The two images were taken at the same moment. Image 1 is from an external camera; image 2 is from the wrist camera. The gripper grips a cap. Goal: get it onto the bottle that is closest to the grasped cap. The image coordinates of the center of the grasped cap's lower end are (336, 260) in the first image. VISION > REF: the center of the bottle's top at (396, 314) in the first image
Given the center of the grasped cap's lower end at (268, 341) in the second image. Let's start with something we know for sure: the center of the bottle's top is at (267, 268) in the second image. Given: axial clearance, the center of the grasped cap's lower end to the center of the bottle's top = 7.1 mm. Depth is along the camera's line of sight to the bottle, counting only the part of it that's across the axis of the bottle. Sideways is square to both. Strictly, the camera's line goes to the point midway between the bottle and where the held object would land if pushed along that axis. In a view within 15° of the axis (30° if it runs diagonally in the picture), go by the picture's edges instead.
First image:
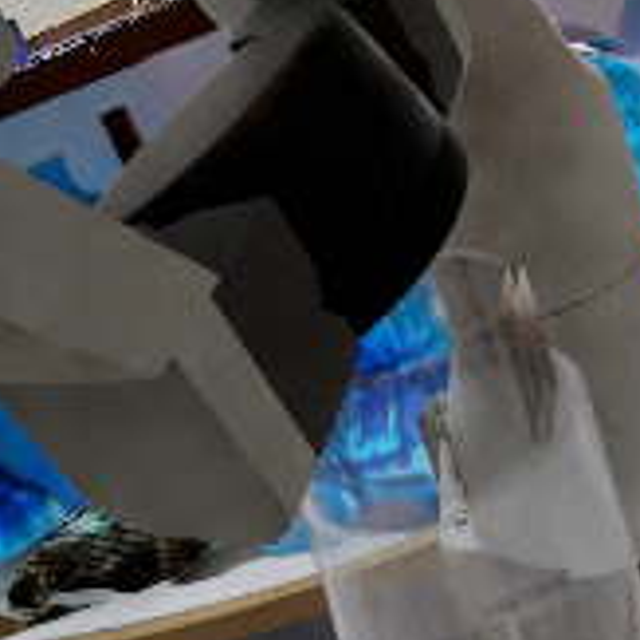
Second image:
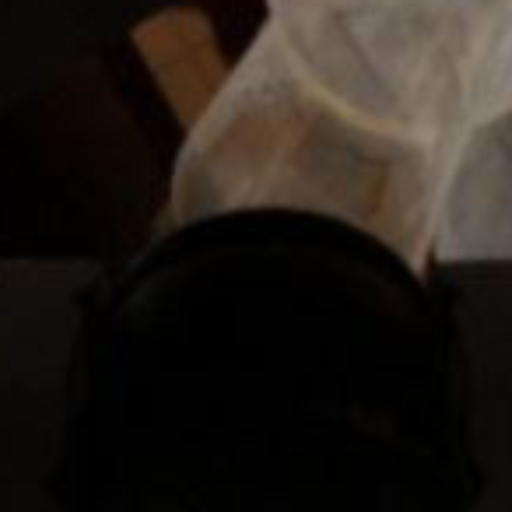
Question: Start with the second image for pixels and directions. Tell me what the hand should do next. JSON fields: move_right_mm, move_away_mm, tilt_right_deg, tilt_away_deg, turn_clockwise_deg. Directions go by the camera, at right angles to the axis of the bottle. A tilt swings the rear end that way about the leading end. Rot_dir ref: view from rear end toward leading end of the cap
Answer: {"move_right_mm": -3.0, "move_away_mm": -1.6, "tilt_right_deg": -19, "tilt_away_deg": -8, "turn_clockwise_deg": 0}
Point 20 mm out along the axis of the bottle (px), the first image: (318, 110)
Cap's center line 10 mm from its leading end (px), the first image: (260, 182)
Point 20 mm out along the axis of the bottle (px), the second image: (199, 403)
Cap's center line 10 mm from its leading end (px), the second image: (268, 446)
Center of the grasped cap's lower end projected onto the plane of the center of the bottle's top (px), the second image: (287, 298)
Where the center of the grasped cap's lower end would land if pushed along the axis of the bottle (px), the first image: (362, 329)
